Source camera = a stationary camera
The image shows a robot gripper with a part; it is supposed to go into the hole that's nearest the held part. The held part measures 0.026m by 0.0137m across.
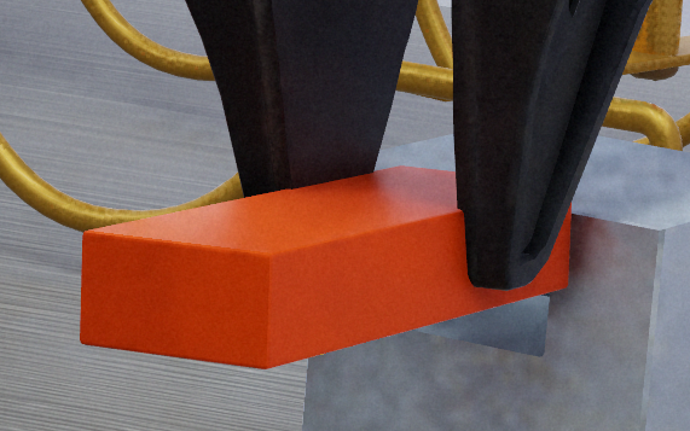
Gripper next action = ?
Twist the part 3.9° clockwise, as seen from its back end. Move the part 6.4 mm toward the bottom of the picture and 6.7 mm to the far side. Then push it straight in.
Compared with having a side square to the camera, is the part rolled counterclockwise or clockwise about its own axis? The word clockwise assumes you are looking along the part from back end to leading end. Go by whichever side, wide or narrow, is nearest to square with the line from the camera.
clockwise
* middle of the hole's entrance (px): (458, 283)
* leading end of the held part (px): (483, 226)
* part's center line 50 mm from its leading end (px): (288, 272)
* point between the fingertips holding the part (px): (434, 244)
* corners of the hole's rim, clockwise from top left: (374, 210), (554, 246), (543, 357), (364, 320)
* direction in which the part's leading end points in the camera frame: [0.45, -0.11, 0.88]
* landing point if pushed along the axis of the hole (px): (488, 224)
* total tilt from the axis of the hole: 1.1°
